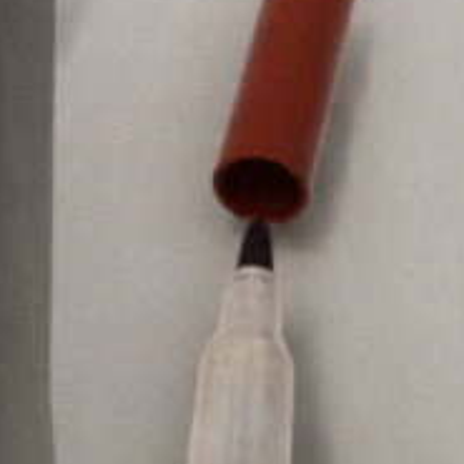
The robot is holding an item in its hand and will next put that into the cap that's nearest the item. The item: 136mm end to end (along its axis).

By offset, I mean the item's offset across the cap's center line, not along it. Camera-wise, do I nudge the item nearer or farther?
farther
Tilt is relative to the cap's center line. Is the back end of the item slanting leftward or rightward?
It slants rightward.
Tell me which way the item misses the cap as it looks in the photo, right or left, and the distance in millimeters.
Right, 0.6 millimeters
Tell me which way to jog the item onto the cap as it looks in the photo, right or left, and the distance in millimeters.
Left, 0.6 millimeters
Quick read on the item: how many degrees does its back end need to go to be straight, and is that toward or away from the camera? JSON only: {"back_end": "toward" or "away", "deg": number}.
{"back_end": "toward", "deg": 2}
